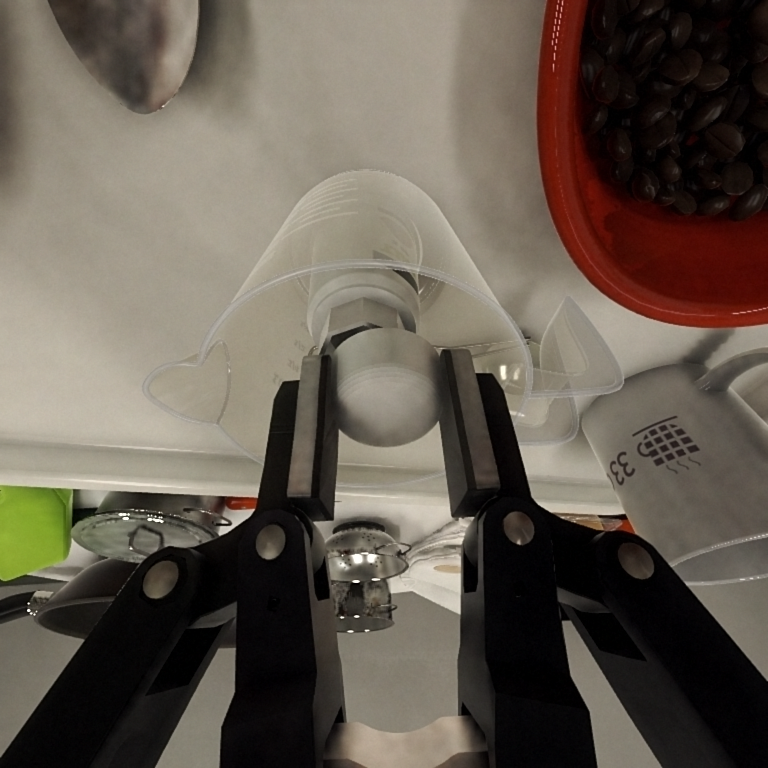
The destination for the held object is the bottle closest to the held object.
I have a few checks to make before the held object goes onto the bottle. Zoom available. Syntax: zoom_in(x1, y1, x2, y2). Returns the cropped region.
zoom_in(260, 240, 510, 490)
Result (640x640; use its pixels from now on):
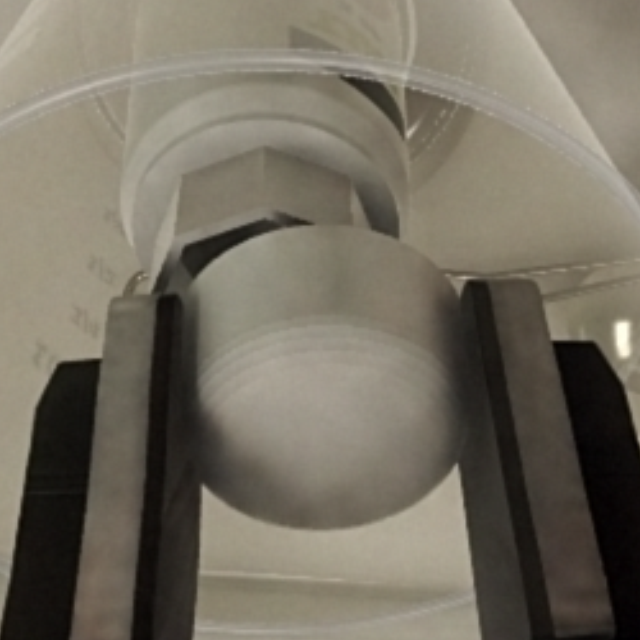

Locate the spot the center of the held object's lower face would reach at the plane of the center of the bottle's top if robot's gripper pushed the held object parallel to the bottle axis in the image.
x=318, y=315

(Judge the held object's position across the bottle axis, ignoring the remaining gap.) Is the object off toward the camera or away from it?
away

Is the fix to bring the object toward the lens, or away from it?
Toward the lens, 1.9 mm.

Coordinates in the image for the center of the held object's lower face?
x=320, y=347

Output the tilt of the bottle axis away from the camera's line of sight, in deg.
42°

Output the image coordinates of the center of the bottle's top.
x=265, y=303

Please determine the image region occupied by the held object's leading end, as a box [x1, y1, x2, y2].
[173, 224, 466, 446]

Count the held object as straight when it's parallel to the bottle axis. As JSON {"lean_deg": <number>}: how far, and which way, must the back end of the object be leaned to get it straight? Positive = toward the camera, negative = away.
{"lean_deg": -3}

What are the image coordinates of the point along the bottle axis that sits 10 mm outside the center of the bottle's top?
x=264, y=368

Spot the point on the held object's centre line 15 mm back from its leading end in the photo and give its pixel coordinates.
x=325, y=449
